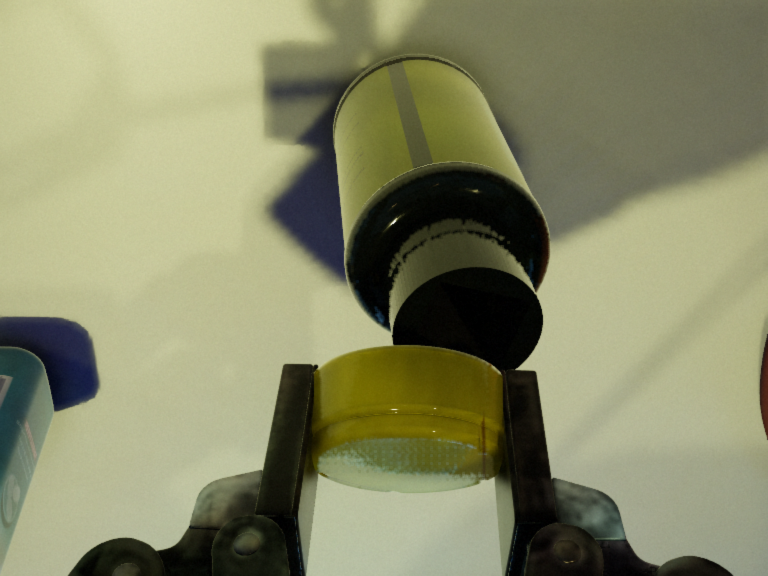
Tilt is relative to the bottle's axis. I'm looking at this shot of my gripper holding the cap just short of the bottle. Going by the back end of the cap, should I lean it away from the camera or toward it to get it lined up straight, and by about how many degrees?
Toward the camera, 25°
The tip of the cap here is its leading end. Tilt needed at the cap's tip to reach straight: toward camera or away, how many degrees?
Away, 25°
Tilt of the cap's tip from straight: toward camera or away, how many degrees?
Toward, 25°
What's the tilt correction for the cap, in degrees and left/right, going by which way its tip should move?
11° left
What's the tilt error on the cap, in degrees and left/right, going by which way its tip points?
11° right
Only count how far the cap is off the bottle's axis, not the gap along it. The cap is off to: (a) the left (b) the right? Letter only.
a
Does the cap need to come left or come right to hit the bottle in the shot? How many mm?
Right, 14.9 mm
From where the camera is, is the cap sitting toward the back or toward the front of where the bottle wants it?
back
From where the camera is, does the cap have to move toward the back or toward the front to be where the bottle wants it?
front
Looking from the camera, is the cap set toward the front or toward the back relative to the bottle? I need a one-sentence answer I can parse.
It is set toward the back.
